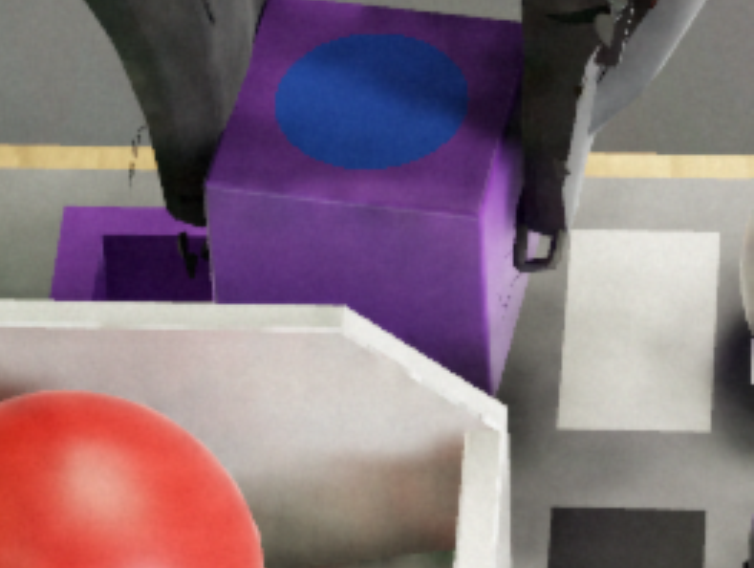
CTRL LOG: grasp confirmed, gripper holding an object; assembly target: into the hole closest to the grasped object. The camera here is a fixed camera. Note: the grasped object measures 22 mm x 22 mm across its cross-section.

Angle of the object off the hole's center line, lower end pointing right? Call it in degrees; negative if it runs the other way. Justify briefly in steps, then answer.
Lower end at (384, 297)
20 mm back along its center line: (372, 119)
If it were straight, that would be at (375, 104)
The difference has a component of 4.1 px left
At about 12.93 px/mm, that's 4.1 / 12.93 = 0.3 mm
Its rear end leans asin(0.3 / 20) = 1° that way, so its lower end points right
Final answer: 1
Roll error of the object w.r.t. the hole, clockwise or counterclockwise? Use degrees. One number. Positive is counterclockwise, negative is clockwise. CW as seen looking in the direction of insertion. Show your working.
Across its lower end, its midline runs from (249, 281) to (520, 313)
Matched to the hole, that would run from (247, 293) to (522, 301)
So it's rolled about 7° clockwise
Final answer: -7
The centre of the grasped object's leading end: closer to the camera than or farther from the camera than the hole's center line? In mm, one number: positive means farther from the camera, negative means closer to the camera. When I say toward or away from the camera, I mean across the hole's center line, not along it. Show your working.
Lower end at (384, 297), hole at (241, 337)
Gap along the axis ≈ 6.0 mm
Pushed straight in, it lands at (386, 353)
Its miss has a component of 23.5 px closer to the camera
Scale that way ≈ 8.26 px/mm
Offset = 23.5 / 8.26 = 2.8 mm
Final answer: -2.8
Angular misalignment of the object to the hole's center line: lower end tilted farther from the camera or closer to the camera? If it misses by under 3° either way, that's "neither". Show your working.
If it were straight, the object would be seen about 49° from end-on
It's seen about 44° from end-on
Its rear end leans 49 - 44 = 5° closer to the camera, so its lower end points farther from the camera
Final answer: Farther
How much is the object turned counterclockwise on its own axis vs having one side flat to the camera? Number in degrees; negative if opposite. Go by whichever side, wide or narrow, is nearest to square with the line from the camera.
-15
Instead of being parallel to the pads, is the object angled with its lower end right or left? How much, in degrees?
0°
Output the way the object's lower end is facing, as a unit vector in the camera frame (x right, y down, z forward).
[0.11, 0.67, 0.73]
